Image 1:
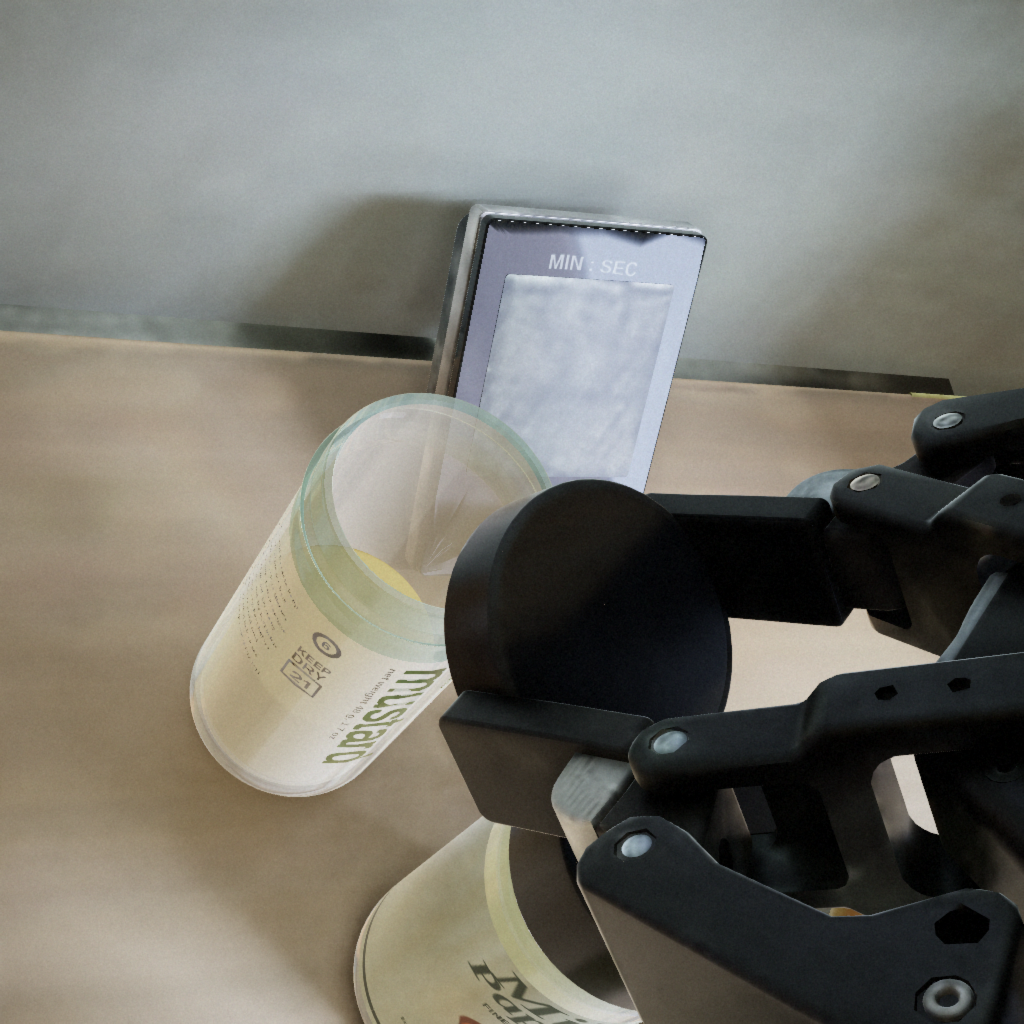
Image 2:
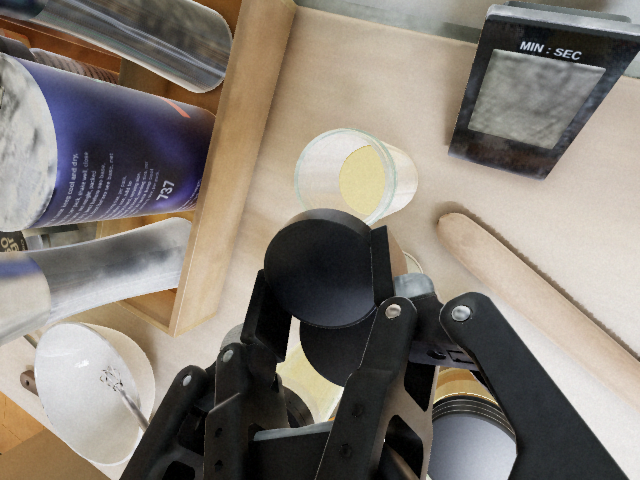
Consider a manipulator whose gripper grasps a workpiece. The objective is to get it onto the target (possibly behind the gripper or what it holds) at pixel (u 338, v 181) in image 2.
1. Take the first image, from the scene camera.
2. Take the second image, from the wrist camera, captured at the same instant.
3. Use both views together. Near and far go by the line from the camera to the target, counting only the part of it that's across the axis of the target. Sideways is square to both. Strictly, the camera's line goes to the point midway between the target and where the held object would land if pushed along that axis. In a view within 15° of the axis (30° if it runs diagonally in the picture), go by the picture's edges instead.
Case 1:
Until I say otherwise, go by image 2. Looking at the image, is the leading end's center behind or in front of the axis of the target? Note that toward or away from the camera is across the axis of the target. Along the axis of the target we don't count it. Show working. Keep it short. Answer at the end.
Image 2: leading end at (328, 263), target at (338, 181)
Image 1: leading end at (571, 643), target at (445, 501)
Let g be the gap along the axis, d the offset away from image 2's camera, and s the offset downward in image 2
s ≈ 33.3 mm
In image 2 it looks 4.7 mm out along the axis: 0.32 g + 0.9 d - 0.3 s = 4.7
In image 1 it looks -5.6 mm out along the axis: 0.58 g - 0.8 d - 0.14 s = -5.6
Solving: g = 14.0 mm, d = 11.3 mm
Final answer: Behind

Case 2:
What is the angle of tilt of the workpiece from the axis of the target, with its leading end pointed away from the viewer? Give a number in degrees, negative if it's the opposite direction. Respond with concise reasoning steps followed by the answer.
Leading end at (328, 263)
10 mm back along its center line: (322, 275)
If it were straight, that would be at (319, 269)
The difference has a component of 0.5 px toward the viewer
At about 2.23 px/mm, that's 0.5 / 2.23 = 0.2 mm
Its rear end leans asin(0.2 / 10) = 1° that way, so its leading end points away from the viewer
Final answer: +1

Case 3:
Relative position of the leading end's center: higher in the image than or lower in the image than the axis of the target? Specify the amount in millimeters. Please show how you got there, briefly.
Leading end at (328, 263), target at (338, 181)
Gap along the axis ≈ 13.9 mm
Pushed straight on, it lands at (338, 257)
Its miss has a component of 72.6 px toward the bottom of the picture
Scale that way ≈ 2.18 px/mm
Offset = 72.6 / 2.18 = 33.3 mm
Final answer: 33.3 mm lower

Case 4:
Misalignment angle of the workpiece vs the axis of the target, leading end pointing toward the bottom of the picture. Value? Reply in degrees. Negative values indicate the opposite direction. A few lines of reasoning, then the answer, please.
Leading end at (328, 263)
10 mm back along its center line: (322, 275)
If it were straight, that would be at (319, 269)
The difference has a component of 6.8 px toward the bottom of the picture
At about 2.45 px/mm, that's 6.8 / 2.45 = 2.8 mm
Its rear end leans asin(2.8 / 10) = 16° that way, so its leading end points toward the top of the picture
Final answer: -16
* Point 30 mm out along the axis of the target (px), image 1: (511, 417)
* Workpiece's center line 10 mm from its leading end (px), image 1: (609, 632)
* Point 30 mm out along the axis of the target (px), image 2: (313, 181)
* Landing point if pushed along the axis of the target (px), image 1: (537, 674)

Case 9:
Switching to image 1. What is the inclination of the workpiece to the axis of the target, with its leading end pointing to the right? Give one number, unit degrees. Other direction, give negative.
-16

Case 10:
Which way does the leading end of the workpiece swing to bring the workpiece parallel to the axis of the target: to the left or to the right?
Right
